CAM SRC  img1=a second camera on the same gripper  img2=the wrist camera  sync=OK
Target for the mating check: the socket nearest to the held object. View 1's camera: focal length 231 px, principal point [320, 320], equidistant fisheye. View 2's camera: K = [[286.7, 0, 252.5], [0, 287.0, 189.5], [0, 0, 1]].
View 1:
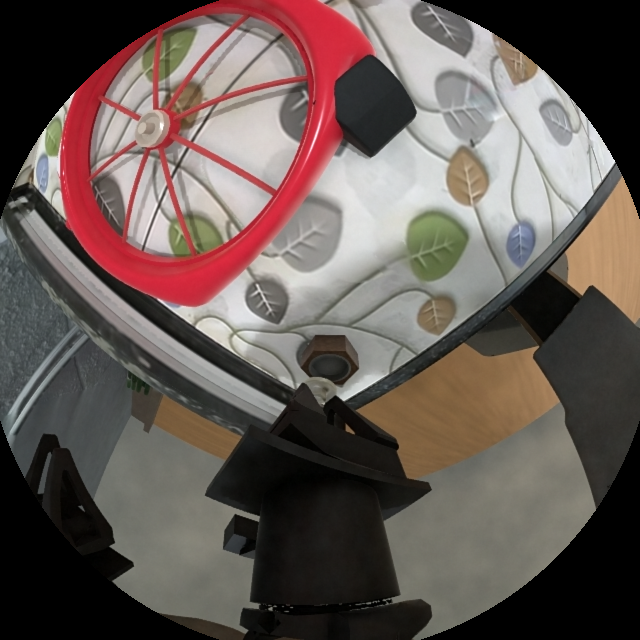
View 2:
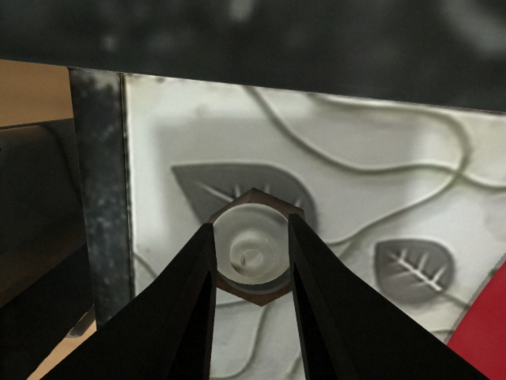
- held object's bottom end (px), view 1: [319, 388]
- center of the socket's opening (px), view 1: [329, 369]
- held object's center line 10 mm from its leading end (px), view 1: [317, 397]
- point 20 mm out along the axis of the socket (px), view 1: [329, 388]
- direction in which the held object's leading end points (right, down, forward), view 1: [0.14, -0.54, 0.83]
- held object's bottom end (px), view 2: [252, 241]
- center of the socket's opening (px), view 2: [255, 258]
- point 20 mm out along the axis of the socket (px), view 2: [249, 291]
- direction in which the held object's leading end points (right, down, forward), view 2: [0.01, -0.32, 0.95]
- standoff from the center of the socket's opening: 12 mm
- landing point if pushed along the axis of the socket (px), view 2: [255, 226]
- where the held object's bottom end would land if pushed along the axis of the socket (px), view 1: [319, 377]
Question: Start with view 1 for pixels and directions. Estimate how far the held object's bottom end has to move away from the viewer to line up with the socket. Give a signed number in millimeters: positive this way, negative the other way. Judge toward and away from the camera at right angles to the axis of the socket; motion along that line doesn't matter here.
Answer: -12
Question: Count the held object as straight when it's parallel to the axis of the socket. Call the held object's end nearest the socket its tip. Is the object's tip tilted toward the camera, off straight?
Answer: No.
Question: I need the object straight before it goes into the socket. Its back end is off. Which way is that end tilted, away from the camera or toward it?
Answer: Toward the camera.
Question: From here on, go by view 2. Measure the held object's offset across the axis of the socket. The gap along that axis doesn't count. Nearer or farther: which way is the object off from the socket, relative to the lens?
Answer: Nearer
